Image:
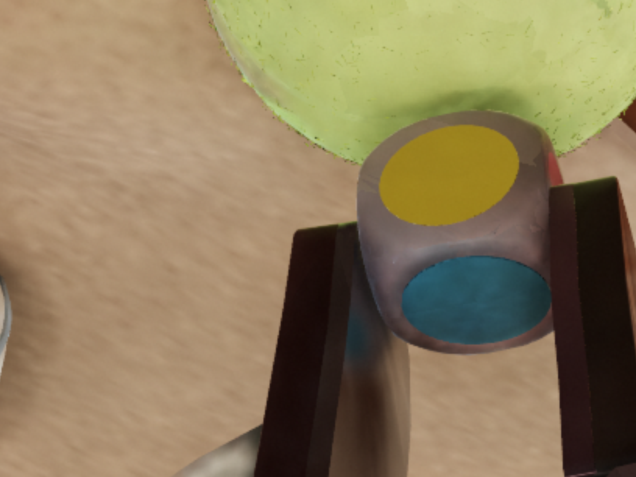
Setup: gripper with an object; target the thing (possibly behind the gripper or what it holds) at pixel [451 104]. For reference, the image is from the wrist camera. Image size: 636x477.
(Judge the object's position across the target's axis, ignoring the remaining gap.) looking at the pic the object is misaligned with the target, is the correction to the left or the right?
to the left
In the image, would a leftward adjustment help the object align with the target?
Yes
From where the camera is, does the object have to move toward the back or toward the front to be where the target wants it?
front
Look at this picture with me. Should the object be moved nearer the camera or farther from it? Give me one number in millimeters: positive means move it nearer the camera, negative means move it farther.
+2 mm
